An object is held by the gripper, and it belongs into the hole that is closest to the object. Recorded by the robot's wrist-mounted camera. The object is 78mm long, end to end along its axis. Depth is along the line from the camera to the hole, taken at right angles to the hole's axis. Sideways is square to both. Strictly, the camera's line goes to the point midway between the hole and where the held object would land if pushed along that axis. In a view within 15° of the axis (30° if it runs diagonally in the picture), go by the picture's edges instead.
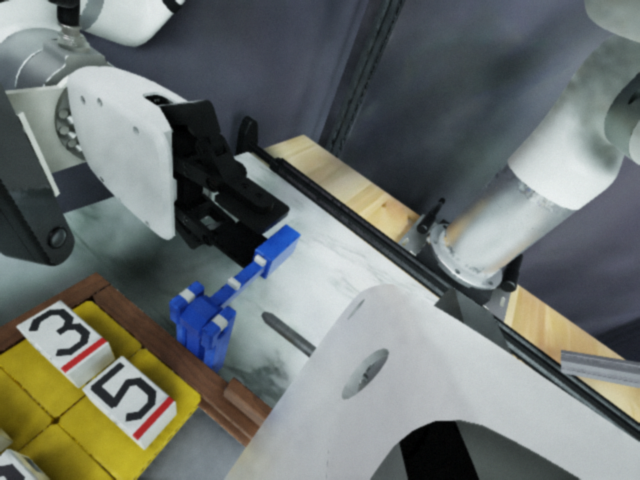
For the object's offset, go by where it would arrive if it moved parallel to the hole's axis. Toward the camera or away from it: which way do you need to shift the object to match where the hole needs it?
Away
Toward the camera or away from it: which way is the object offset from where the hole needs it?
Toward
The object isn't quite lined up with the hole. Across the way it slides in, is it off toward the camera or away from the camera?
toward
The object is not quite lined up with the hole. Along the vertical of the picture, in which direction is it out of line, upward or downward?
Upward
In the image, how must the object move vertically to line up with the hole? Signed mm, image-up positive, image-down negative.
-20 mm
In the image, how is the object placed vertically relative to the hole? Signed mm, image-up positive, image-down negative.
+20 mm
